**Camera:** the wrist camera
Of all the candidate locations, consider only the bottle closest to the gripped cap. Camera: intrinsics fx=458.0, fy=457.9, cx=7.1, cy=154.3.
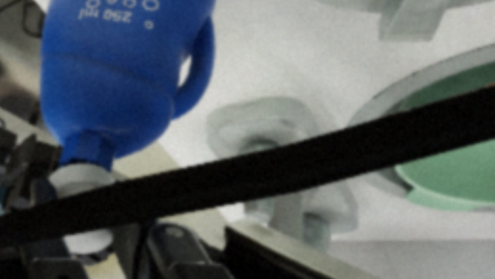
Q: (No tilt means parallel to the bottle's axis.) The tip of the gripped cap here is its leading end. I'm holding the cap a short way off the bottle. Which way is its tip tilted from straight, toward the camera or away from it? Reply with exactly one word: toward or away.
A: away
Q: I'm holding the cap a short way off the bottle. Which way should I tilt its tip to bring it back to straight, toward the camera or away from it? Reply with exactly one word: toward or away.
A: toward
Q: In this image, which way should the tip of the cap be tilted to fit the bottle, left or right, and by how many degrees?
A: Right, 15 degrees
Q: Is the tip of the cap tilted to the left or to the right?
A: The tip is tilted to the left.
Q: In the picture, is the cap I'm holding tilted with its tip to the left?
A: Yes
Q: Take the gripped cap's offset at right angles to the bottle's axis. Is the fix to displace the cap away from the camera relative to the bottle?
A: No
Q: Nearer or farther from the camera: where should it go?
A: nearer
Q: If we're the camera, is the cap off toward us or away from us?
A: away from us
